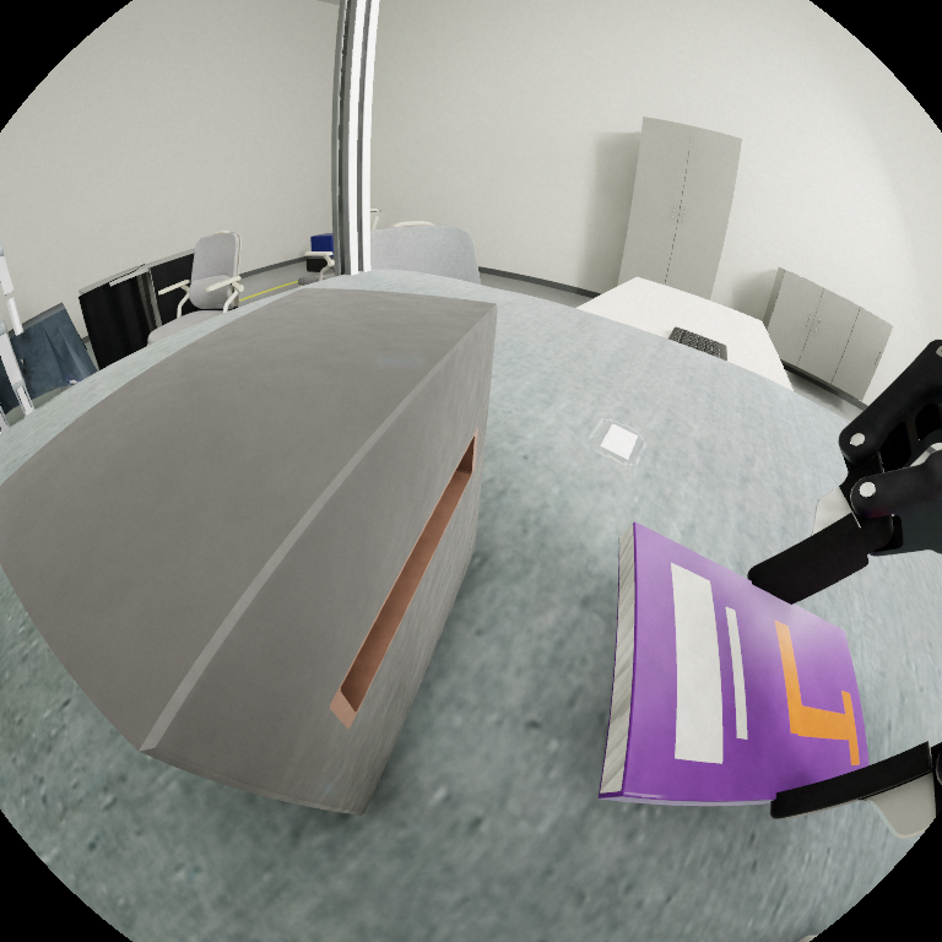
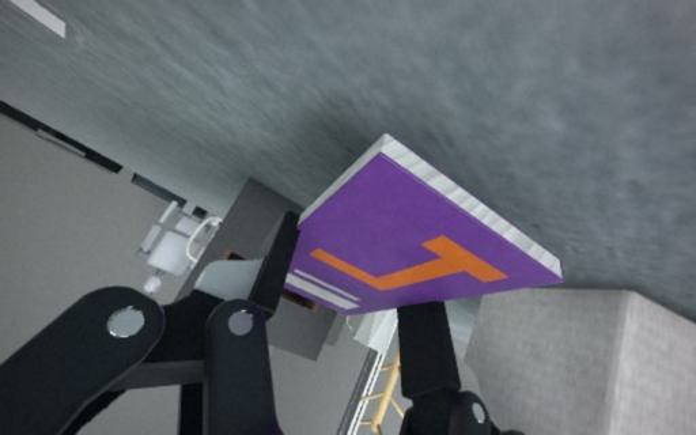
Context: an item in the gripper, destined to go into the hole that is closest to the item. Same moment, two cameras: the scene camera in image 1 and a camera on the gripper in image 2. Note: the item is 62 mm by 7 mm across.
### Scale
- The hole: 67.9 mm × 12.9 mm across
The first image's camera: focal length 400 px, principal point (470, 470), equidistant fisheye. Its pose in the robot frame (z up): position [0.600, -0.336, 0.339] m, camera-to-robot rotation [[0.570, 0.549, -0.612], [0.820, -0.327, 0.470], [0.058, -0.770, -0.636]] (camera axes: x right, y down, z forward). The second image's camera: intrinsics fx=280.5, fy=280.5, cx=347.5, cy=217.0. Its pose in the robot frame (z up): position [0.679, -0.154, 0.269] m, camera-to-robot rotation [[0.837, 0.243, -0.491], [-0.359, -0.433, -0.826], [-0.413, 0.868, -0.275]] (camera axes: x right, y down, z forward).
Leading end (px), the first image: (625, 641)
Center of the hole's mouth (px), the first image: (424, 551)
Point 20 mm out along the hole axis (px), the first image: (521, 578)
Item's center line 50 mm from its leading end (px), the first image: (767, 686)
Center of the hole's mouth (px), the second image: (273, 282)
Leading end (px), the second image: (303, 289)
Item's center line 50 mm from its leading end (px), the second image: (350, 270)
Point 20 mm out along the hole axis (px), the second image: (280, 287)
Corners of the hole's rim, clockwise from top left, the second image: (231, 251), (320, 293), (312, 310), (220, 270)
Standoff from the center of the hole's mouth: 43.4 mm
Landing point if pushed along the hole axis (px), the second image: (284, 279)
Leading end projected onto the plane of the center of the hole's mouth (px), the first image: (414, 587)

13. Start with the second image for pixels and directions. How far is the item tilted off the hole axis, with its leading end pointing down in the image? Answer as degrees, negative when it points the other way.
17

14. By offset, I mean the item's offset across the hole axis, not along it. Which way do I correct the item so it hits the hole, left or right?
left

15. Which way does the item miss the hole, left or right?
right

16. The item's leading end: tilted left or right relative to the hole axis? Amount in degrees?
Left, 6°

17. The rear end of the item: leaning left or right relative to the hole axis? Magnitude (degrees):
Right, 6°

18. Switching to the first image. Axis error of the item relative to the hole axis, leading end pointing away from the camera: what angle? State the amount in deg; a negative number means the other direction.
-16

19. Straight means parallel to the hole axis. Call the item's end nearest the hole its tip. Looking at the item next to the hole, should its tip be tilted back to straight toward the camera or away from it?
Its tip should be tilted back away from the camera.
